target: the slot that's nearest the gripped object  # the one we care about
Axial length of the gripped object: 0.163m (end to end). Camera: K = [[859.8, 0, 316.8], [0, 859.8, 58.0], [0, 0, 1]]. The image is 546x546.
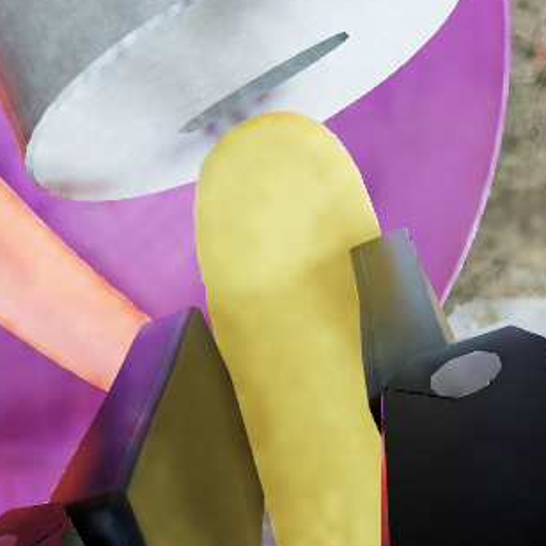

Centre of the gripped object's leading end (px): (253, 117)
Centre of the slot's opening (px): (263, 83)
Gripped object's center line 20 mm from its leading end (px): (297, 271)
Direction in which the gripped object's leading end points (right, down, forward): [-0.29, -0.89, 0.36]
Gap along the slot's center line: 1 mm
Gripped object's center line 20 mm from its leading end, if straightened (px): (326, 260)
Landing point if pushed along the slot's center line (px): (249, 108)

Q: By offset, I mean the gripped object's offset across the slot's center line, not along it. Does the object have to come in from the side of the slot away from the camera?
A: Yes

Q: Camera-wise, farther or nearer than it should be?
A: Farther

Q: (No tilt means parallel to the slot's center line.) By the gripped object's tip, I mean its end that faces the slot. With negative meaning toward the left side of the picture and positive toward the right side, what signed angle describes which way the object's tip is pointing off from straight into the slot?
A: +11°
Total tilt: 11°
